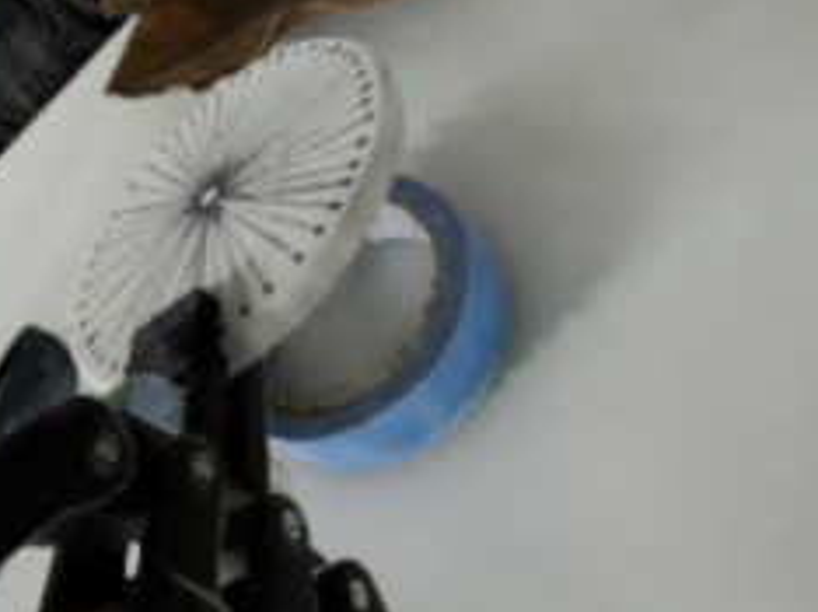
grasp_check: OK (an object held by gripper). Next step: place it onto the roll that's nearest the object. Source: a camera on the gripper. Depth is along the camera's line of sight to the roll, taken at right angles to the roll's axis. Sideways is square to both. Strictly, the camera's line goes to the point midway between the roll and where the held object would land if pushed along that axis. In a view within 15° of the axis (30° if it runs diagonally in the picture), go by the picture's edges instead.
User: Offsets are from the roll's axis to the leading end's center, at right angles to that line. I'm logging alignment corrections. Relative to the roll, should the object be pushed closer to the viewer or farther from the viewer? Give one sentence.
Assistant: It should be pushed farther from the viewer.
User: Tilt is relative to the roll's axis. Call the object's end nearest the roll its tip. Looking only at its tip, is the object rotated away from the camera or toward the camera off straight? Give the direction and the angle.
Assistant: Toward the camera, 6.7°
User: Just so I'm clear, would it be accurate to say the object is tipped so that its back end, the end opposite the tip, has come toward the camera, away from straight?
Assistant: No
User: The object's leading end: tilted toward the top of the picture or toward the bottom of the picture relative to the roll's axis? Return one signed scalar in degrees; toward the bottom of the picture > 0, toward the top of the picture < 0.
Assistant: +0.7
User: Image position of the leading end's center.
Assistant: x=229, y=216
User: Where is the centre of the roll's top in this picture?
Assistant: x=326, y=295
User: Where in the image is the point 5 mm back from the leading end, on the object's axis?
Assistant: x=215, y=204
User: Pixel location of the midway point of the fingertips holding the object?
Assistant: x=198, y=331
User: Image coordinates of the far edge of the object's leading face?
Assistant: x=169, y=167
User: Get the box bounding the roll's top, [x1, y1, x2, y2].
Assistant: [212, 172, 467, 441]
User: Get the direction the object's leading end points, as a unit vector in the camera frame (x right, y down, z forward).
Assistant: [0.67, 0.56, 0.49]
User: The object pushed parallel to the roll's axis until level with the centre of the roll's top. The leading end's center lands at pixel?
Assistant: x=357, y=322
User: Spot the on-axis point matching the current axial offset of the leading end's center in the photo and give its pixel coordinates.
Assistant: x=201, y=192
